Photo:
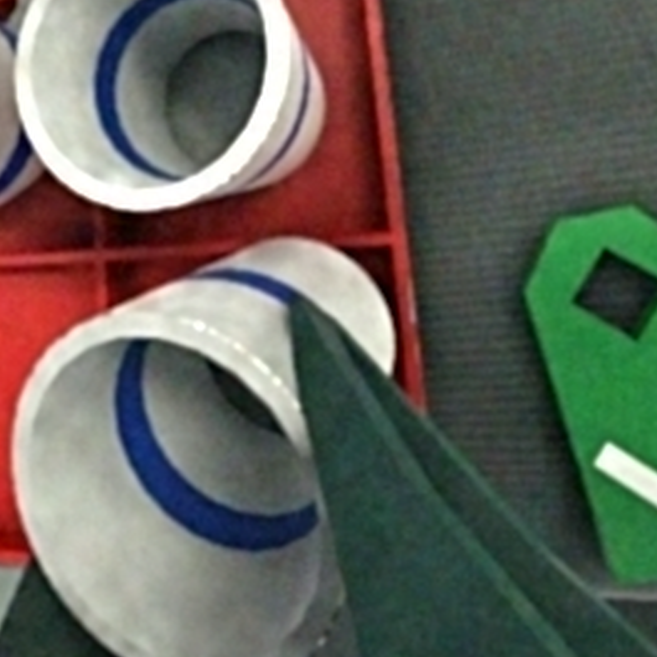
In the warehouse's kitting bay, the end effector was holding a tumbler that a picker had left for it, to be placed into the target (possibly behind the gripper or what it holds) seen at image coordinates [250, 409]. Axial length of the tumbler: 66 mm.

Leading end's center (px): (297, 331)
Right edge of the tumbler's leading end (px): (394, 342)
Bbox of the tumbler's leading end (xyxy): [211, 238, 394, 426]
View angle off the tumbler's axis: 26 degrees
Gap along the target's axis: 0.55 cm
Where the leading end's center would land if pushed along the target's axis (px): (301, 326)
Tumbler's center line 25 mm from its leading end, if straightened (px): (273, 359)
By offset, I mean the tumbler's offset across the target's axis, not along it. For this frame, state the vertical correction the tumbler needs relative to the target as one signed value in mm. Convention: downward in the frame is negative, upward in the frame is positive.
-20.4 mm
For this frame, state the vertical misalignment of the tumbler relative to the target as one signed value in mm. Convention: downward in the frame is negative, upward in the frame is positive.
+20.4 mm
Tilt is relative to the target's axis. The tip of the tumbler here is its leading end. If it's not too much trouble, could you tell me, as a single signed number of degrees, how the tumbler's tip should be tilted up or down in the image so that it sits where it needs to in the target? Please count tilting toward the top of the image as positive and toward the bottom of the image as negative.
-8°
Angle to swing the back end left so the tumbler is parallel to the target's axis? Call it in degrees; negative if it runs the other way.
-6
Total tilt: 10 degrees
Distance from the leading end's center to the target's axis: 2.41 cm
